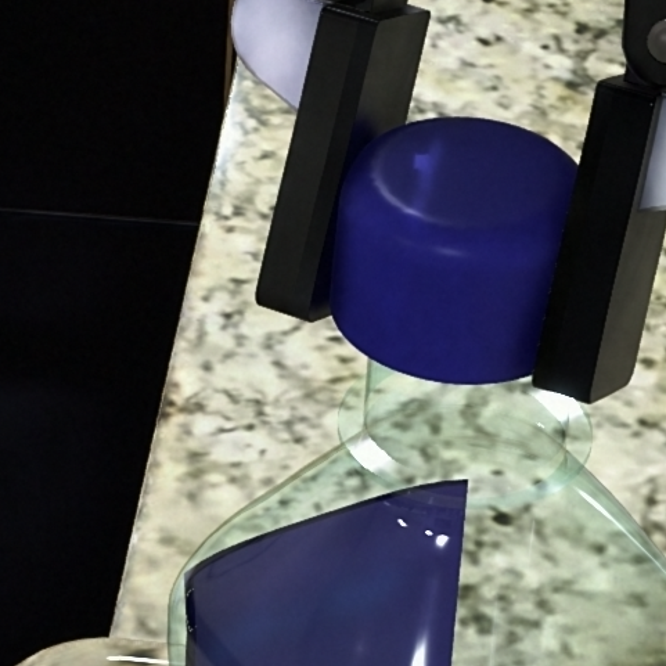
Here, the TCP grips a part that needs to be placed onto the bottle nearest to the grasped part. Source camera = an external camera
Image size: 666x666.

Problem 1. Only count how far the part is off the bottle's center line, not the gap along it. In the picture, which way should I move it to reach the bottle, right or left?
right
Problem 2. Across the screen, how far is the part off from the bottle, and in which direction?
2.2 mm to the left
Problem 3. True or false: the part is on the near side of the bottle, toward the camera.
True
